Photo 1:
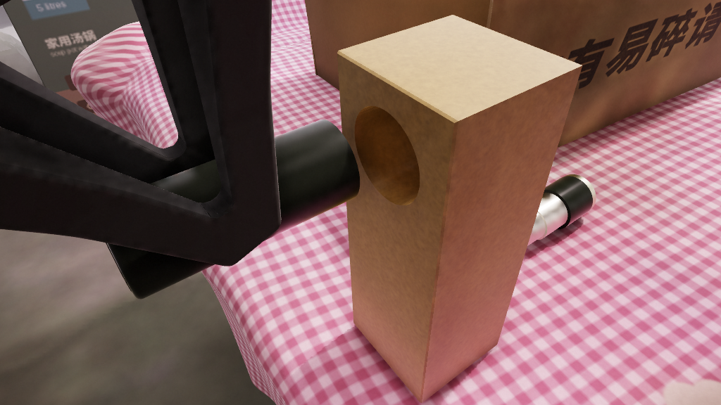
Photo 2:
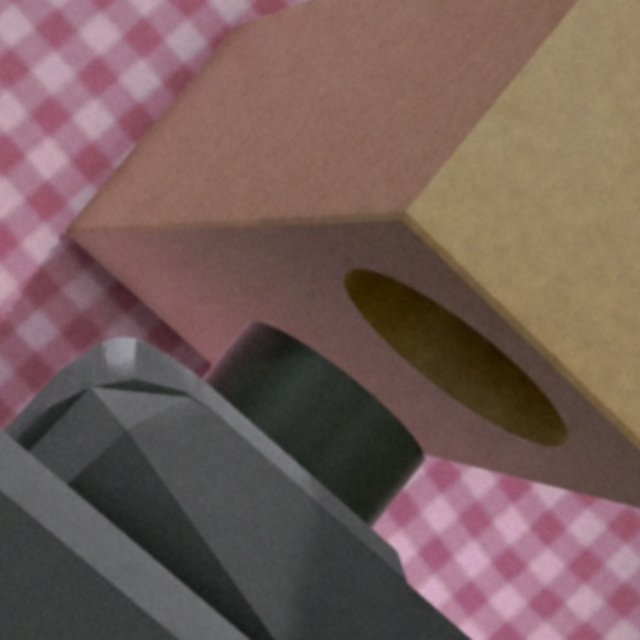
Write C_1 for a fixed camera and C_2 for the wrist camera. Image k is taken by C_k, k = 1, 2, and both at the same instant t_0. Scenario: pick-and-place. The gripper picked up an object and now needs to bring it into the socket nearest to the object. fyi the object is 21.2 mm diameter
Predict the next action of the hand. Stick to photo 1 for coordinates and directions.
Move the object 4.3 mm down in the image and 5.6 mm closer to the camera. Then push it straight in.
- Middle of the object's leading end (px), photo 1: (335, 160)
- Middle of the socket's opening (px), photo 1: (384, 157)
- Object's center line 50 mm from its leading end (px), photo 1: (130, 247)
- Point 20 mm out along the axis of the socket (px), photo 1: (316, 188)
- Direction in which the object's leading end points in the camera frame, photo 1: [0.81, -0.39, 0.43]
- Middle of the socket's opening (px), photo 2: (453, 358)
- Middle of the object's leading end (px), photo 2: (334, 393)
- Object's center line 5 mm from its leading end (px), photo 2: (301, 434)
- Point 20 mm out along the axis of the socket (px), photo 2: (323, 520)
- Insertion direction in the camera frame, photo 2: [0.63, -0.77, 0.09]
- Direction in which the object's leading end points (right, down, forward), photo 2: [0.63, -0.77, 0.09]
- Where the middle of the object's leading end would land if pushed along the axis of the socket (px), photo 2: (400, 311)
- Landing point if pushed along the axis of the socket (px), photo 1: (368, 146)
